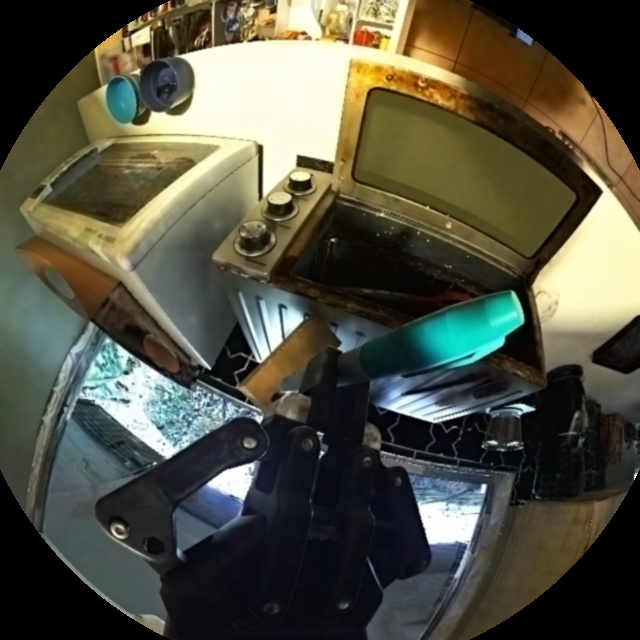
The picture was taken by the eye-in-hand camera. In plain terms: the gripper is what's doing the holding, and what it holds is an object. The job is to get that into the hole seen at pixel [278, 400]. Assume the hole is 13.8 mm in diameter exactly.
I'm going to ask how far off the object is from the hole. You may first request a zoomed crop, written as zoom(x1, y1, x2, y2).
zoom(210, 320, 310, 420)
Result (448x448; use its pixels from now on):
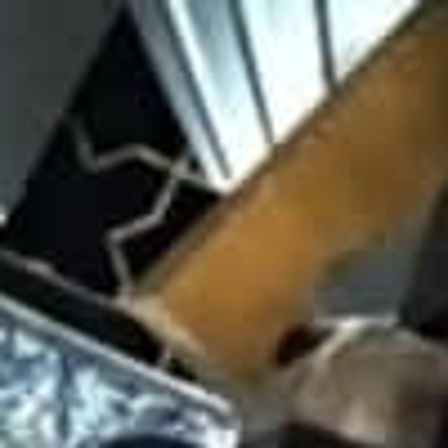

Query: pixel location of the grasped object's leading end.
(330, 297)

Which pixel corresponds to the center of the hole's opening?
(309, 358)

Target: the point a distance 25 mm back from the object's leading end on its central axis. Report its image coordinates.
(391, 281)

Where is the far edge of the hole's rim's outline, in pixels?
(342, 357)

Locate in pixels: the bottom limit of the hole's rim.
(310, 394)

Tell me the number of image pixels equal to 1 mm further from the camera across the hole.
4.9

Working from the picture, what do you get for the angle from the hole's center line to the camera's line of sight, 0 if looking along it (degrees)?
21°

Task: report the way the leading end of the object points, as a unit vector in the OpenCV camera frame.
[-0.48, 0.33, 0.81]

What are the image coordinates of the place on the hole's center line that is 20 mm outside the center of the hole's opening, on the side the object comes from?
(349, 360)

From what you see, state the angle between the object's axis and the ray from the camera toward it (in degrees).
21°

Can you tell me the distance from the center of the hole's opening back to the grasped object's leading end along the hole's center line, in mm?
33.3 mm

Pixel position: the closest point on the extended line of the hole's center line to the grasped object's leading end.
(381, 362)

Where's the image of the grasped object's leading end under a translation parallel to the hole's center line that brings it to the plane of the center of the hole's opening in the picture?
(264, 302)

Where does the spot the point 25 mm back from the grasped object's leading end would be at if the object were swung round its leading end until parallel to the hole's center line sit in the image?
(396, 291)

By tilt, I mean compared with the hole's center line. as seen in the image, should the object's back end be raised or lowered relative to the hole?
it should be lowered.

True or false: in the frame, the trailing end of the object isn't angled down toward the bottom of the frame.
True

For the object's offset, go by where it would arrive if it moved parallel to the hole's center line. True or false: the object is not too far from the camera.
True

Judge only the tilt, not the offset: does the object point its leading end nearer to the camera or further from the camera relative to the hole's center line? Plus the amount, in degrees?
Further, 2°
